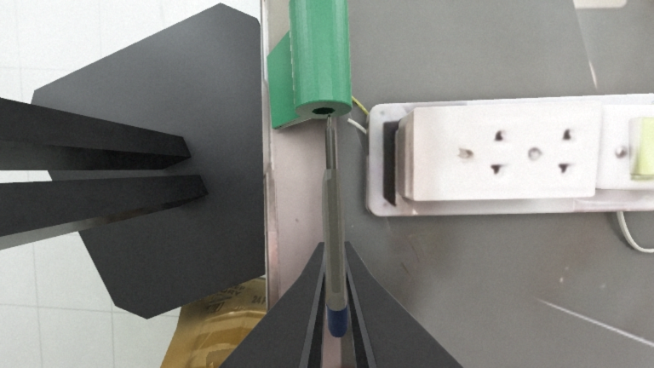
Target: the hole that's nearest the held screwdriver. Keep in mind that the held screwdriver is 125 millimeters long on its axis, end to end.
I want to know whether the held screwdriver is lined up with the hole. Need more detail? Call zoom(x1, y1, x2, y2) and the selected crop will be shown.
zoom(280, 70, 380, 170)
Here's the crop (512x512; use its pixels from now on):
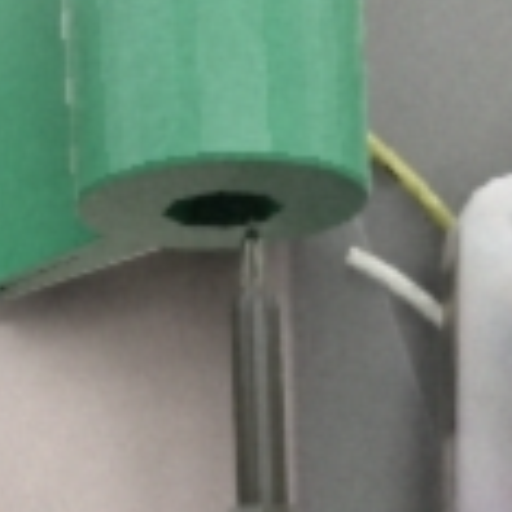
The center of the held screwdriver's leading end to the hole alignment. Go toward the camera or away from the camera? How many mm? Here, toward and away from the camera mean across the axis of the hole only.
3.4 mm away
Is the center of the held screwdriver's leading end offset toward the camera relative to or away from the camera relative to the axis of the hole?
toward
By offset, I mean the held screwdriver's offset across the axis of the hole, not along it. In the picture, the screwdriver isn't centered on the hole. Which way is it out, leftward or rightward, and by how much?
Rightward, 2.9 mm
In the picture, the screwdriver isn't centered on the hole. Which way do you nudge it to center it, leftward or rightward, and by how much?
Leftward, 2.9 mm
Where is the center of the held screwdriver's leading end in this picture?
(250, 219)
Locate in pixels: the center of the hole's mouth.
(223, 210)
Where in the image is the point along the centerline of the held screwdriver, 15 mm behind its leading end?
(256, 364)
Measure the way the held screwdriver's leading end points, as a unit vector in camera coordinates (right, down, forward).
[-0.04, -1.00, -0.08]
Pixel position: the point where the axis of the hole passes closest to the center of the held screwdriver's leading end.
(224, 230)
